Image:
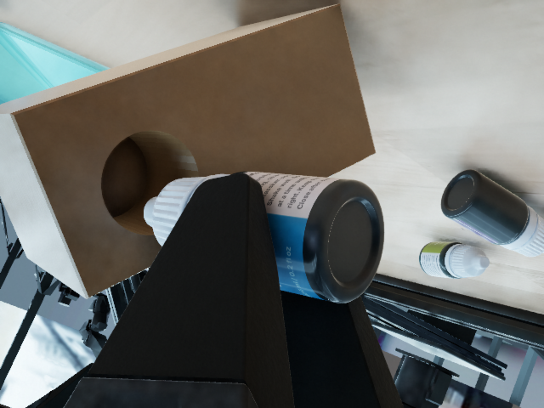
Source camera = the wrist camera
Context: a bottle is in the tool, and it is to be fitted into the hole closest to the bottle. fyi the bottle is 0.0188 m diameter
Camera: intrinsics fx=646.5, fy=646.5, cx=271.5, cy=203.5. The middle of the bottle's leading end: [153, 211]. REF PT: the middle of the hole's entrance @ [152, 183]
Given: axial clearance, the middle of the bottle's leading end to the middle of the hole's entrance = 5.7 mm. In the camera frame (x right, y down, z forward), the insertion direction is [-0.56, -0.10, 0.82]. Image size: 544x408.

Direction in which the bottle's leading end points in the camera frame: [-0.76, -0.09, 0.64]
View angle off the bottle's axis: 40°
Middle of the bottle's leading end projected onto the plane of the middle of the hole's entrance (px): [142, 208]
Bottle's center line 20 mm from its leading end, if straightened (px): [201, 225]
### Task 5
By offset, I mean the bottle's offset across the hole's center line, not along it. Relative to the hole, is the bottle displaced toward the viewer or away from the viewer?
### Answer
Toward the viewer
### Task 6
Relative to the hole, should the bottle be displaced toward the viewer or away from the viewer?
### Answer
Away from the viewer
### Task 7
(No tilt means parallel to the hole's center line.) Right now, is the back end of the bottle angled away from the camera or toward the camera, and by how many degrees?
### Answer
Away from the camera, 15 degrees
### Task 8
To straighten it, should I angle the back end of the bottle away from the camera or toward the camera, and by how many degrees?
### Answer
Toward the camera, 15 degrees
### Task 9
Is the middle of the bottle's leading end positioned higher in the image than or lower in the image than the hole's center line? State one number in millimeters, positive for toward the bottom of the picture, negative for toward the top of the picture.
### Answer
5.5
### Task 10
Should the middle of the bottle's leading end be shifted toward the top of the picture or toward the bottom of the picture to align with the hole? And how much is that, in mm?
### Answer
5.5 mm up
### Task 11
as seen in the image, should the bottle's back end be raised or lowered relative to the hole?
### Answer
it should be lowered.
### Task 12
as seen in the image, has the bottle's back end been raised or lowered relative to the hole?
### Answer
it's been raised.
